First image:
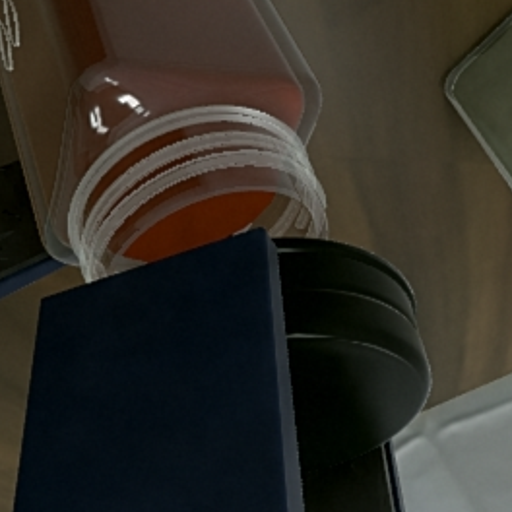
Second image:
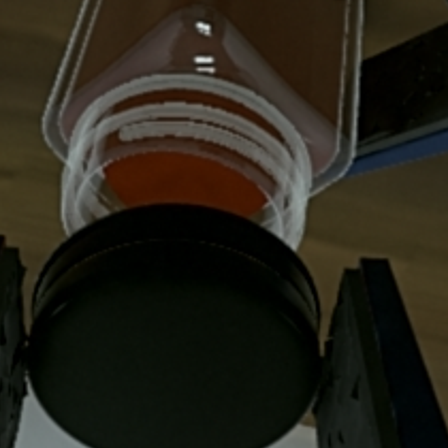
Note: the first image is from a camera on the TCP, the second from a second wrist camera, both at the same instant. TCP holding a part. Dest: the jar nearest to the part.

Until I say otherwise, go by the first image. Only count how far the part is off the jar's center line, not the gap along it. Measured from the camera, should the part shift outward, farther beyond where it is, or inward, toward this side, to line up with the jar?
Outward
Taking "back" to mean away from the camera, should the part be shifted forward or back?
back
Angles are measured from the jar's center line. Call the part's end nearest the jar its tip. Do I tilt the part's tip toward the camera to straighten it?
Yes.
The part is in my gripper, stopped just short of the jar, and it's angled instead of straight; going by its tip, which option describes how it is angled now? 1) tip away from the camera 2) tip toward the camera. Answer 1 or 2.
1
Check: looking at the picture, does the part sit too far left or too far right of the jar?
Too far right
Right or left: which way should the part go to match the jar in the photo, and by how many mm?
Left, 2.0 mm
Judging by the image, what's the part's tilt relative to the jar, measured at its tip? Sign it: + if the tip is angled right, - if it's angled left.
11.0°
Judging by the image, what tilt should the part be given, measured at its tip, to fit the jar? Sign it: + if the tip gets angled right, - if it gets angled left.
-11.0°
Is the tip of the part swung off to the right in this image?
Yes.
